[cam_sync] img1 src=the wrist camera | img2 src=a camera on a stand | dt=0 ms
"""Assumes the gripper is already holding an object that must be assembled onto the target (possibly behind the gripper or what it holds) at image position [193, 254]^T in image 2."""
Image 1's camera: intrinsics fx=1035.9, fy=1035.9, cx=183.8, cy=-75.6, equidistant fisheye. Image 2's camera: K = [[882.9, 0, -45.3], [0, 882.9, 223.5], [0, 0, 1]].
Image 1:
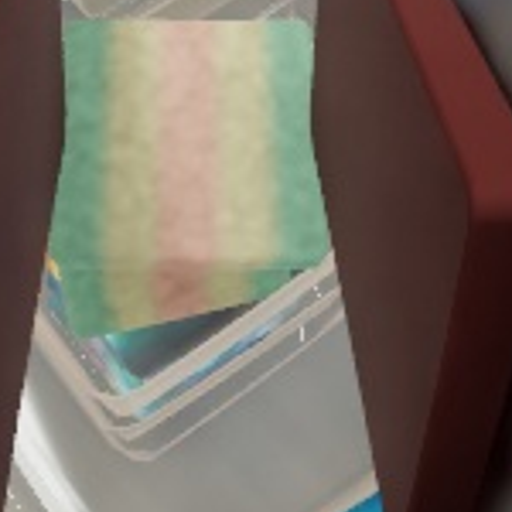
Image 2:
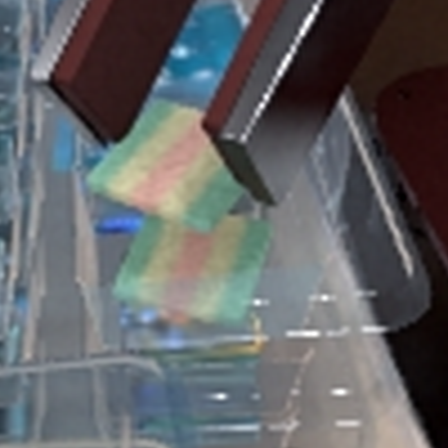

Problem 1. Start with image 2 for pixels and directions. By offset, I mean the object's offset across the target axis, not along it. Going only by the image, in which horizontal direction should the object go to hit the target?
Rightward
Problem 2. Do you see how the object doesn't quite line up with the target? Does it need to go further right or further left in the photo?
It needs to go further right.
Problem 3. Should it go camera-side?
Yes.
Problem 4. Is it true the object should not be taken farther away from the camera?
Yes
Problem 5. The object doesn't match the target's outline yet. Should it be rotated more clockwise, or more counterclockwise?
It should be rotated more counterclockwise.
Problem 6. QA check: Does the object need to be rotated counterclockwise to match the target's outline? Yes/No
Yes
